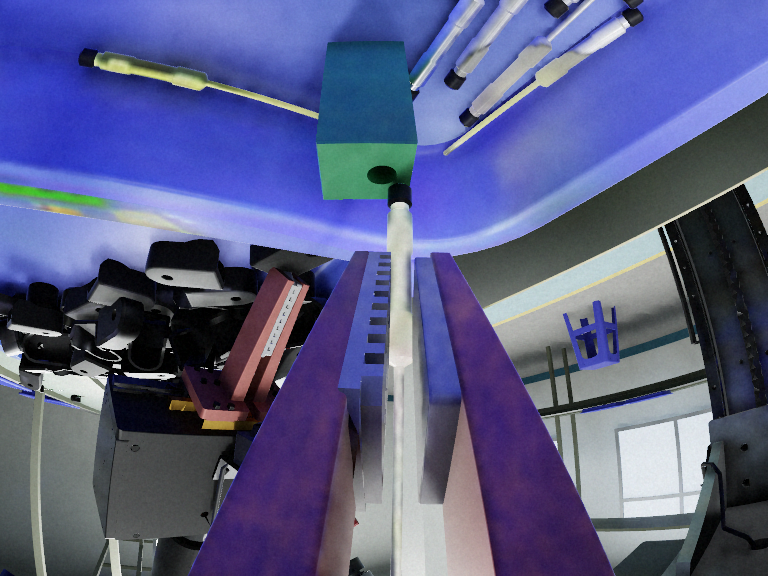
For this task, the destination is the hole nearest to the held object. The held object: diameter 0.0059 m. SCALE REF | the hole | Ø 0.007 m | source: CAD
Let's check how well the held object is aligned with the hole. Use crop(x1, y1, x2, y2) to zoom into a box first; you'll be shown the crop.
crop(300, 100, 490, 290)
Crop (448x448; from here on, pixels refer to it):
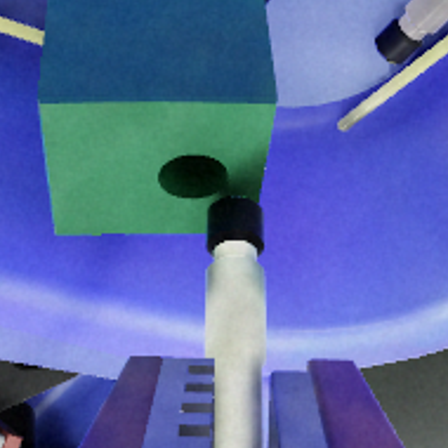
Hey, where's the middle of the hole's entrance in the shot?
[193, 177]
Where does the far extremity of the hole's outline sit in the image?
[195, 199]
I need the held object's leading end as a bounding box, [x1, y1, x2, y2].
[206, 191, 263, 226]
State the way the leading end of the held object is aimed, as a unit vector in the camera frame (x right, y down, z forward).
[0.02, -0.91, 0.40]
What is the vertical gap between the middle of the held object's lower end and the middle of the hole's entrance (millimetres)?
1.2
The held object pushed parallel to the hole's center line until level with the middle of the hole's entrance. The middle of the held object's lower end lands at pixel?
[234, 200]
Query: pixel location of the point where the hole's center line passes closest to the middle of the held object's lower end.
[193, 186]
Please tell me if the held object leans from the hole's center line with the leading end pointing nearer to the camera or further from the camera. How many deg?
1.1° further
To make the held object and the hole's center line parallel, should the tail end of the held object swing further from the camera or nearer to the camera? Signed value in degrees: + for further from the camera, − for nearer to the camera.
1.1
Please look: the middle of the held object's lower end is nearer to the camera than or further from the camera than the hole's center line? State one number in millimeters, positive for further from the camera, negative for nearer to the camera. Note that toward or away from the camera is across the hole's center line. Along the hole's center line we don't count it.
4.1
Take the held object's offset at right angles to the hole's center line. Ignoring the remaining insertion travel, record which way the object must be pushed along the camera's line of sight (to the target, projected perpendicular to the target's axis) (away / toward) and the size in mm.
Toward, 4.1 mm
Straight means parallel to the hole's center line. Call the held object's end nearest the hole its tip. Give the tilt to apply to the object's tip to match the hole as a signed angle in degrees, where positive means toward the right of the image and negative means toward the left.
-3.1°
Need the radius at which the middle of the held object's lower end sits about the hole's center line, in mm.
5.8
